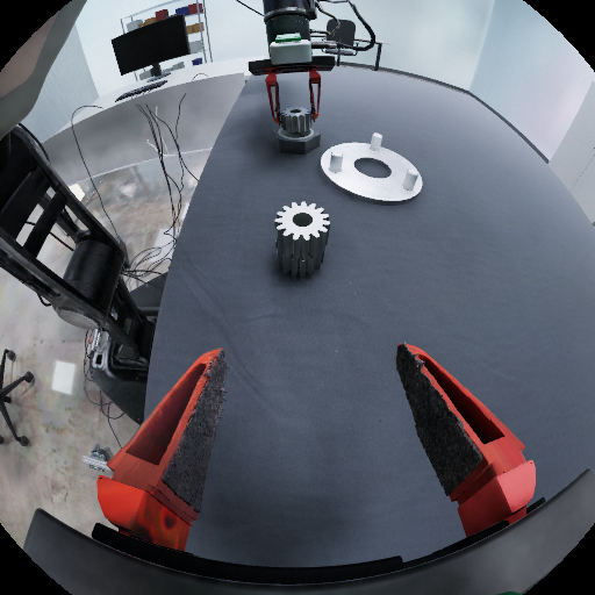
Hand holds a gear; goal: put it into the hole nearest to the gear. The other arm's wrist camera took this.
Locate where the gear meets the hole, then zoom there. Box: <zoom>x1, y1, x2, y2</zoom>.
<zoom>220, 60, 340, 180</zoom>
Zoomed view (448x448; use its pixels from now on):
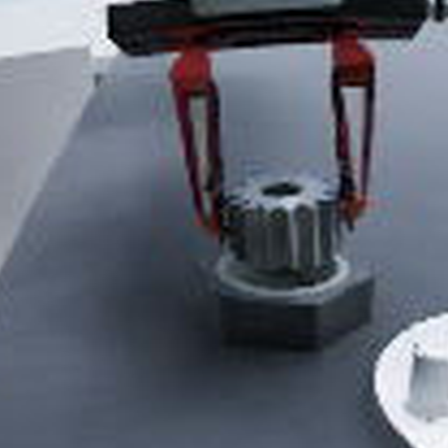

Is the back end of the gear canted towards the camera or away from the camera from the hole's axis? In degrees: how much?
0°

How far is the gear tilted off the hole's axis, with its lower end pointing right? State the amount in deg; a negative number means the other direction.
+4

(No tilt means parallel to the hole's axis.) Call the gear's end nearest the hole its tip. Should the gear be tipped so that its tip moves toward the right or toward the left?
Its tip should move toward the left.

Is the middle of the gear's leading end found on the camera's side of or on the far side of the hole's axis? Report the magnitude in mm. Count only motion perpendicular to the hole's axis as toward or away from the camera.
Hard to tell from this view: somewhere between 13 mm to the camera's side and 5 mm to the far side. I'd look again from closer, or from another side.

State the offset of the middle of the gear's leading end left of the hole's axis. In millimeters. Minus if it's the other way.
-2

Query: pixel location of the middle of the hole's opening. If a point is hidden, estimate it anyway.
(282, 266)

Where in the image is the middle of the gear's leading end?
(287, 248)

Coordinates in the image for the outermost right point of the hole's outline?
(339, 267)

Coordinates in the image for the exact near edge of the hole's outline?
(282, 290)

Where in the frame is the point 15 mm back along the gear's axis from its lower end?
(284, 214)

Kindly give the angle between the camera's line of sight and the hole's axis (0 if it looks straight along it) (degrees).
65

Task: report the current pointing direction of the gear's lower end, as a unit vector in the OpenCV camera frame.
[0.07, 0.46, 0.89]

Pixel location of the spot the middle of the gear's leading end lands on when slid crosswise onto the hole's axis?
(282, 247)

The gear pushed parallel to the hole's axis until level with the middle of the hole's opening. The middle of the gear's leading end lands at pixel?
(287, 268)
